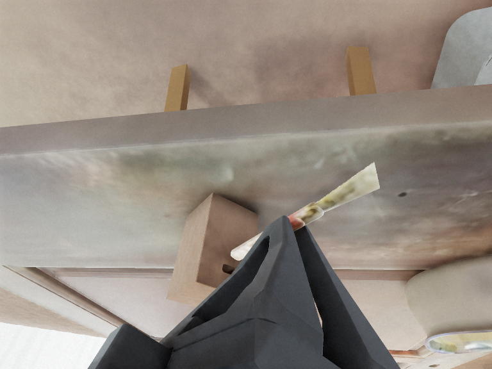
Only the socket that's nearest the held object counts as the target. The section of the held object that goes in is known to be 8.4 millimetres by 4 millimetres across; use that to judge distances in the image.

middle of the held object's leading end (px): [234, 256]
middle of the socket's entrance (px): [228, 269]
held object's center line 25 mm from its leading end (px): [256, 243]
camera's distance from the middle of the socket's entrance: 18.7 cm
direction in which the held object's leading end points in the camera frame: [-0.58, 0.49, 0.66]
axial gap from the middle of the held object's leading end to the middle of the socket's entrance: 8 mm
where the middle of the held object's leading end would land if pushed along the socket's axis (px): [227, 260]
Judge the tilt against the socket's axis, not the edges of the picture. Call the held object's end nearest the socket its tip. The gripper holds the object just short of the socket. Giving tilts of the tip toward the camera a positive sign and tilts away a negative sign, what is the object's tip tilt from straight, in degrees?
-1.8°
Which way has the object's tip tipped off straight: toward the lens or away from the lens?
Away from the lens, by 1.8°.
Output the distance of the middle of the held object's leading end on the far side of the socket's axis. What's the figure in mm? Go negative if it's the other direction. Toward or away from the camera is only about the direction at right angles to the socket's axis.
3
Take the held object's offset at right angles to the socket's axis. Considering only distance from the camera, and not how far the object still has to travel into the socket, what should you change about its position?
Move it closer to the camera
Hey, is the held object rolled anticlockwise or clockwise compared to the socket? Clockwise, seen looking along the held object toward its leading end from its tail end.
clockwise
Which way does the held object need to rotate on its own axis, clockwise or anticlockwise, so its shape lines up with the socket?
anticlockwise
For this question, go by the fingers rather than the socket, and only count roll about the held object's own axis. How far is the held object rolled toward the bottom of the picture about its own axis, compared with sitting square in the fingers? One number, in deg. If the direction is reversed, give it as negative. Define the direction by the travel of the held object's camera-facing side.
-0.5
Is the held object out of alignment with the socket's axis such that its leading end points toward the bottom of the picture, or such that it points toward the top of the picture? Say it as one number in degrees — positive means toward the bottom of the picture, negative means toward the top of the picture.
-0.5
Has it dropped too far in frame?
No
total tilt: 1.9°
